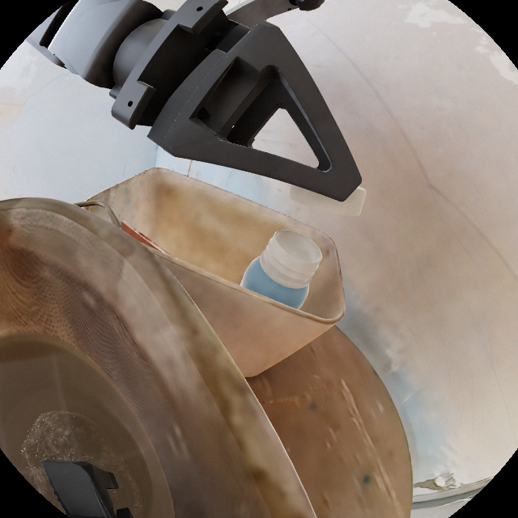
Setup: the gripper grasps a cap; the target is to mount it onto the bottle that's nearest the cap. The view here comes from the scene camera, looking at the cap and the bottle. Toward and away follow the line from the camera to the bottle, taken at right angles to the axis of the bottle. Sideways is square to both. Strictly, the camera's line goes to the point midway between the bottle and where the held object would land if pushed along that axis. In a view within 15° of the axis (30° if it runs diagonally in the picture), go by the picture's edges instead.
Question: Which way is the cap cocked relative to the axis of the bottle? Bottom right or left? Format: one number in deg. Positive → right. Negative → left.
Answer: 15

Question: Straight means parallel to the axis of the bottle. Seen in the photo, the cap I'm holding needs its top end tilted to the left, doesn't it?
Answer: No

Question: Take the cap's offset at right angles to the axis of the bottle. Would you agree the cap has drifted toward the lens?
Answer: Yes

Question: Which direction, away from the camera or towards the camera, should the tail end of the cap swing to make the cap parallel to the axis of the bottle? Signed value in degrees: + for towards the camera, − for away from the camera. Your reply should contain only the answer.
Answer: 6

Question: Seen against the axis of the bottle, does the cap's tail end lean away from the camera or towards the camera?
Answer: Away
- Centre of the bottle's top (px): (299, 244)
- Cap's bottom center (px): (324, 203)
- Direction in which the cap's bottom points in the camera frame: [-0.15, 0.88, 0.45]
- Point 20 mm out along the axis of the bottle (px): (313, 219)
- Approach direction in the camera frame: [-0.34, 0.73, 0.59]
